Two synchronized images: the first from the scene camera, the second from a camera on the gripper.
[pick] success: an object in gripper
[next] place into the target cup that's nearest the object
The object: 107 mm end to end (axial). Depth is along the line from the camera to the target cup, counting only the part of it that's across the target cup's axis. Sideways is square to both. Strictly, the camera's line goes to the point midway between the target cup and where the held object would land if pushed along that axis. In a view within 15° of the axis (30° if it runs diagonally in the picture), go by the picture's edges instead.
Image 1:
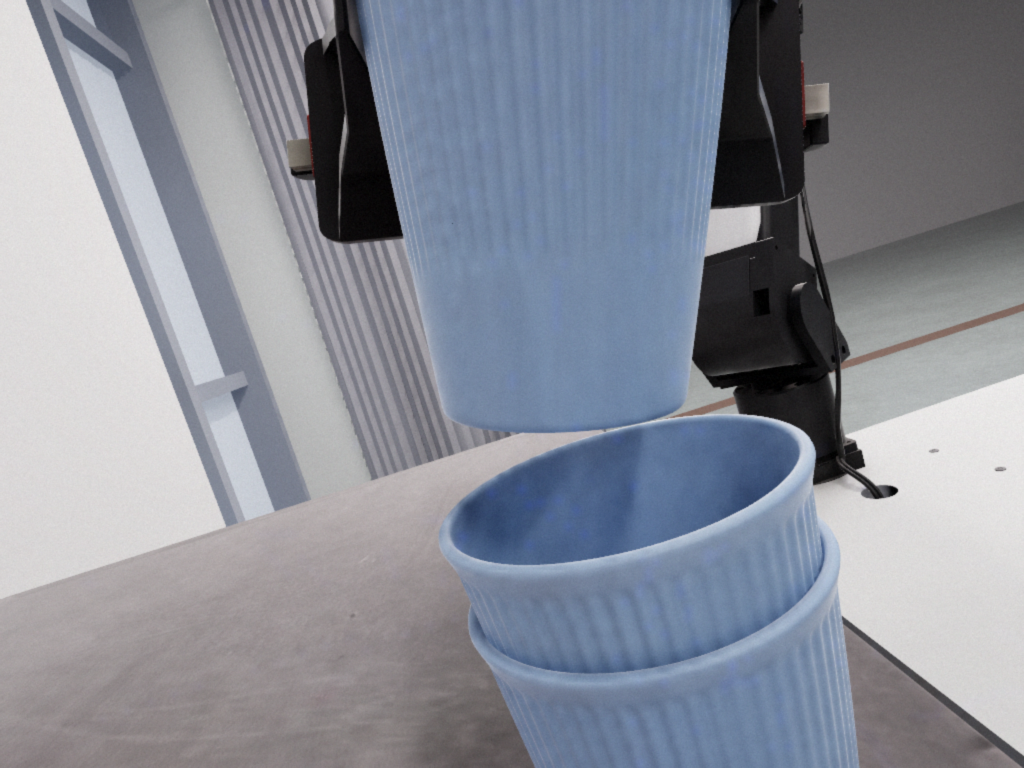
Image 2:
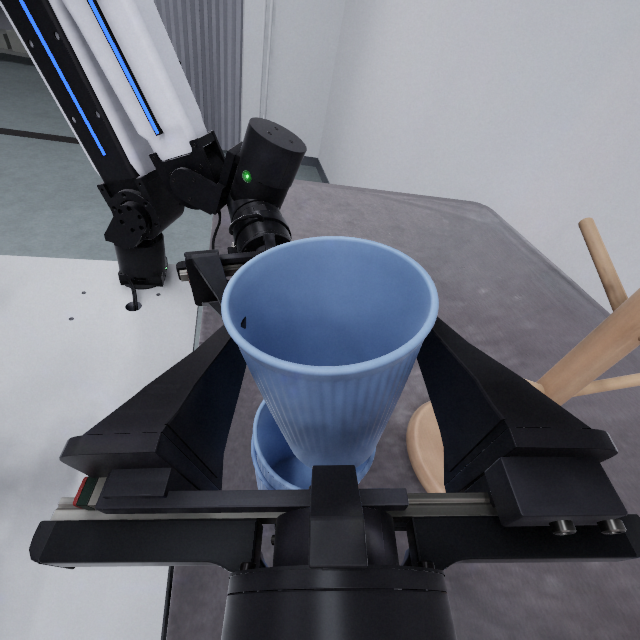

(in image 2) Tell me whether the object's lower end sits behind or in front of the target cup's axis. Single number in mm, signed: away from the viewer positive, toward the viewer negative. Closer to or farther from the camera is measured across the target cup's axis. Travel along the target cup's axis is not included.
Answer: -5.2
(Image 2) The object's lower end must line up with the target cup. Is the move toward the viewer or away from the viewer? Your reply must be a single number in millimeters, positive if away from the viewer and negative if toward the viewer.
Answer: 5.2
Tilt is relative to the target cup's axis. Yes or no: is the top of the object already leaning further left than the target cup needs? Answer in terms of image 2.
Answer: yes
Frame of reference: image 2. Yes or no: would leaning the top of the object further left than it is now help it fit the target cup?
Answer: no
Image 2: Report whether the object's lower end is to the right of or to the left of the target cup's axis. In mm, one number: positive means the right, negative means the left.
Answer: 9.2
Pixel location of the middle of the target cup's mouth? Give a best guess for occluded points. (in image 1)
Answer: [614, 477]
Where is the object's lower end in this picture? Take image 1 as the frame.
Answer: [563, 403]
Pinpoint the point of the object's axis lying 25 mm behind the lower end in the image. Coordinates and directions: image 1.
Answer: [557, 295]
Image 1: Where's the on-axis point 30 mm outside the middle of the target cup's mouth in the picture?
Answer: [577, 348]
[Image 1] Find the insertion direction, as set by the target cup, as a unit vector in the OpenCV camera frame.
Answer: [0.29, 0.95, 0.14]
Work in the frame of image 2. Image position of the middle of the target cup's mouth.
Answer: [316, 428]
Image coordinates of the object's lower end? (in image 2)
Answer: [332, 427]
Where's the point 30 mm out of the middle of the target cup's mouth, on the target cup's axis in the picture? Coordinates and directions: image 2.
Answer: [325, 404]
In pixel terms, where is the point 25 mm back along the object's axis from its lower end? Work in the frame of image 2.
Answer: [331, 405]
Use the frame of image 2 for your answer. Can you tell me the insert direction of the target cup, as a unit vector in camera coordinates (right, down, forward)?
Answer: [-0.19, 0.71, 0.68]
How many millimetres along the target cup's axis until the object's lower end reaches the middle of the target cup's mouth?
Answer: 17.6 mm
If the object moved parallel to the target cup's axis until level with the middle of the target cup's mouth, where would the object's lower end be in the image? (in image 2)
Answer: [326, 440]
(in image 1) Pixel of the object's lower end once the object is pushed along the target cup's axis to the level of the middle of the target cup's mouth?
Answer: [583, 473]
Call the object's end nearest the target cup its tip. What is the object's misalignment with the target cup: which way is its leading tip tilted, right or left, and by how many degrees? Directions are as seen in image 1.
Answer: Left, 13 degrees
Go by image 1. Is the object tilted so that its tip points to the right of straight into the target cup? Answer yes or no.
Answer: no
